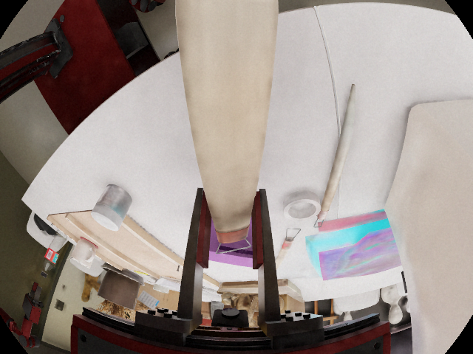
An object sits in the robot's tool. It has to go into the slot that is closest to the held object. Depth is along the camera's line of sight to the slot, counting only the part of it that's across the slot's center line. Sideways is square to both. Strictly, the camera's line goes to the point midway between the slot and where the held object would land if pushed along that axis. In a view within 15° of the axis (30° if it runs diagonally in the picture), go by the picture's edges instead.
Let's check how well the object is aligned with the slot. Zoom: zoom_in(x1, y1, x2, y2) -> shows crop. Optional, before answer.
zoom_in(160, 160, 310, 310)
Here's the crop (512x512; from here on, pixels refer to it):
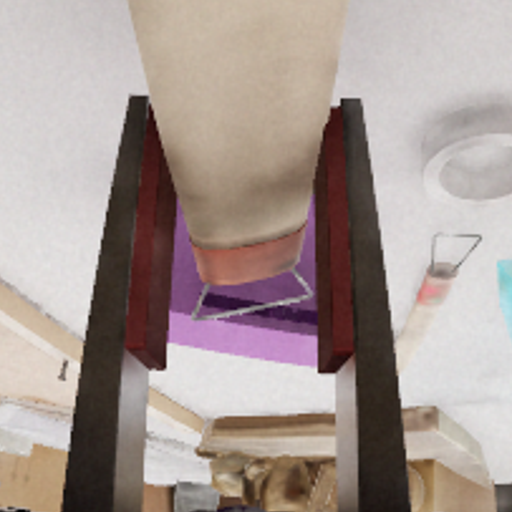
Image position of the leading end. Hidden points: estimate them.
(252, 309)
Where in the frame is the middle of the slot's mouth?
(262, 309)
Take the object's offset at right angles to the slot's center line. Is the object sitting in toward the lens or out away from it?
in
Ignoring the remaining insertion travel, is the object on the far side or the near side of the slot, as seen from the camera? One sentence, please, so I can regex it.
It is on the near side.
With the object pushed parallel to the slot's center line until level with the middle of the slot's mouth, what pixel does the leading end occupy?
(249, 317)
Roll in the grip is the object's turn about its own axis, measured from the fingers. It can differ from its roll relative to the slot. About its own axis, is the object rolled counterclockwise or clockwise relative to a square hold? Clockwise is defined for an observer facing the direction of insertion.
counterclockwise
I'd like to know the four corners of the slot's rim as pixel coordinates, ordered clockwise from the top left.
(199, 291), (326, 312), (325, 326), (197, 304)
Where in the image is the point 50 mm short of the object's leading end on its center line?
(251, 266)
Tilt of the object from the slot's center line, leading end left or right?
right
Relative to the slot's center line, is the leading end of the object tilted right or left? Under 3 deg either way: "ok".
right
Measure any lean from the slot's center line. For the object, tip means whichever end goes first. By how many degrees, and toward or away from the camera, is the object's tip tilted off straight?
10 degrees, away from the camera.
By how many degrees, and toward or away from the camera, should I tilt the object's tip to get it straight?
10 degrees, toward the camera.
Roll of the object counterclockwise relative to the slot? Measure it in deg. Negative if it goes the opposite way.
20
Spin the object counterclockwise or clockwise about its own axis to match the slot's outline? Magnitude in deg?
clockwise, 20 deg
